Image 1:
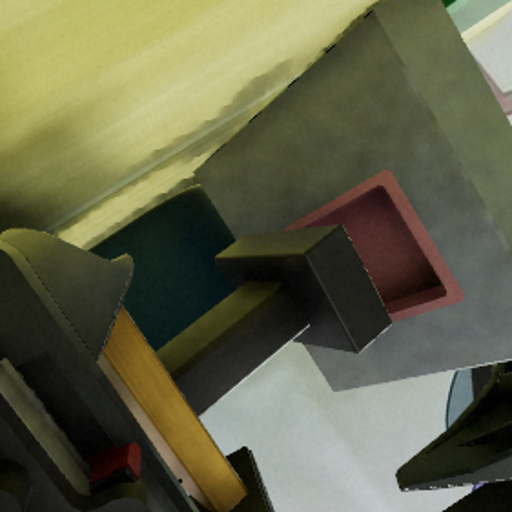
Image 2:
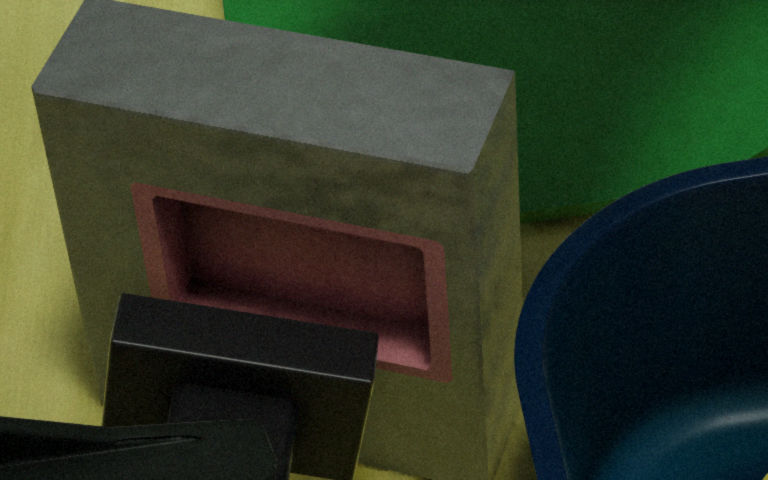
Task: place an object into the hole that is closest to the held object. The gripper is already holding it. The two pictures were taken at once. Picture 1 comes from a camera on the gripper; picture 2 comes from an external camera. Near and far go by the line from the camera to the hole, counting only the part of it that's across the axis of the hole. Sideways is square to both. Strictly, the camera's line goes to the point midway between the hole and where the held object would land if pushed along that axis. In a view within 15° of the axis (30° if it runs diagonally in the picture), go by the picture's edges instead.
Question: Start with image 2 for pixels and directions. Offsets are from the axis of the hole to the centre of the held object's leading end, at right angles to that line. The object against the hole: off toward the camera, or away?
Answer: away

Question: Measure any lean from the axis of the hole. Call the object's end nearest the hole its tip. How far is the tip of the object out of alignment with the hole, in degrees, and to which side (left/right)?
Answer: 12 degrees, left

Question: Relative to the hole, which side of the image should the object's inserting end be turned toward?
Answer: Right

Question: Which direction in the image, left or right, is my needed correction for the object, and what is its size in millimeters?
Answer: Right, 2.3 mm

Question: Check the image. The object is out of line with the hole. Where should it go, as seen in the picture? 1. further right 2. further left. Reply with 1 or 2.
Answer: 1

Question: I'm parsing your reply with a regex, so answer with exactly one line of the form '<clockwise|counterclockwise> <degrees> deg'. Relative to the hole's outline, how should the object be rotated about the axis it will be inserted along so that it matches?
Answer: counterclockwise 11 deg

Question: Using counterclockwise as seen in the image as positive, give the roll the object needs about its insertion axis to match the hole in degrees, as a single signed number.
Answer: 11

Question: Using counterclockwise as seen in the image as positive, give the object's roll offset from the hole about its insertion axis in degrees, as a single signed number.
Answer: -11

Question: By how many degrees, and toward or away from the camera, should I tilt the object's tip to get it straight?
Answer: 8 degrees, toward the camera.
